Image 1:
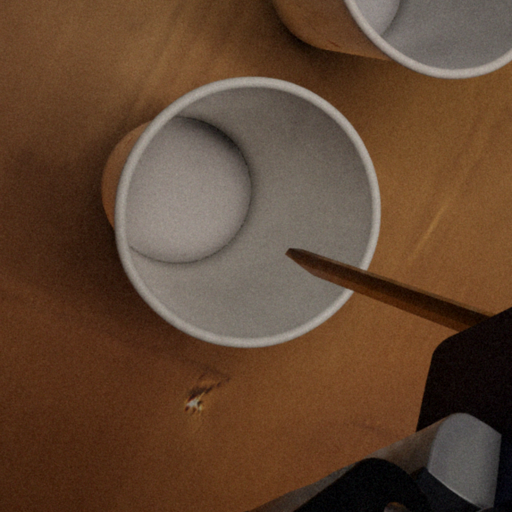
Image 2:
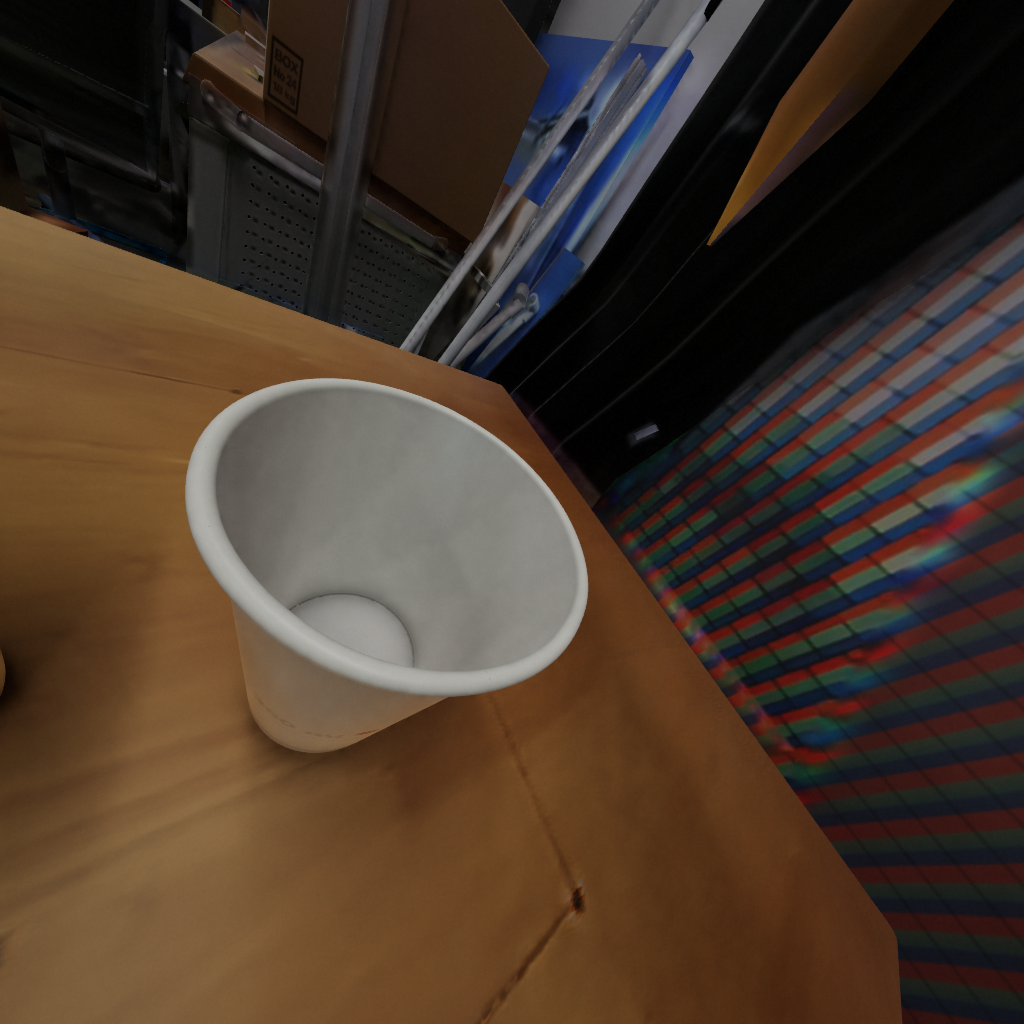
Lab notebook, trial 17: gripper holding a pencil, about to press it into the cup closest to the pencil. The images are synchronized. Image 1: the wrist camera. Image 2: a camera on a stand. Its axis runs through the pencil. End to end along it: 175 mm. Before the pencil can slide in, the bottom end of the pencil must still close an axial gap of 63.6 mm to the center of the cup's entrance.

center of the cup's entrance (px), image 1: (257, 216)
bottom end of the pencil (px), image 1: (286, 254)
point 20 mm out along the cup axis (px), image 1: (278, 222)
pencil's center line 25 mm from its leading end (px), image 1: (322, 267)
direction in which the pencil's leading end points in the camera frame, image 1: [-0.50, -0.13, 0.86]
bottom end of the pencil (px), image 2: (708, 245)
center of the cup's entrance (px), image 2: (443, 493)
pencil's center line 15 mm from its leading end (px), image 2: (817, 105)
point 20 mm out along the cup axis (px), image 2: (483, 429)
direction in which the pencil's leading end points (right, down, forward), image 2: [-0.52, 0.65, 0.56]
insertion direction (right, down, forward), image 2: [-0.53, 0.64, 0.56]
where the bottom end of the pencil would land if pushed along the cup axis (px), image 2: (489, 524)
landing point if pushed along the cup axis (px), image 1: (218, 228)
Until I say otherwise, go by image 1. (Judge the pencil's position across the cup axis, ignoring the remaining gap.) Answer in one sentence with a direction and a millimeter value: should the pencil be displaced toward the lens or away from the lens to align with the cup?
It should be displaced 11 mm away from the lens.
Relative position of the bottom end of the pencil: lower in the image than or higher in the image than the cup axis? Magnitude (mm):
8 mm lower
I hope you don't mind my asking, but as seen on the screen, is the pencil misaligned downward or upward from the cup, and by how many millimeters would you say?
Downward, 8 mm
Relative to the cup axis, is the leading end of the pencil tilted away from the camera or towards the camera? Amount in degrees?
0.4 degrees towards
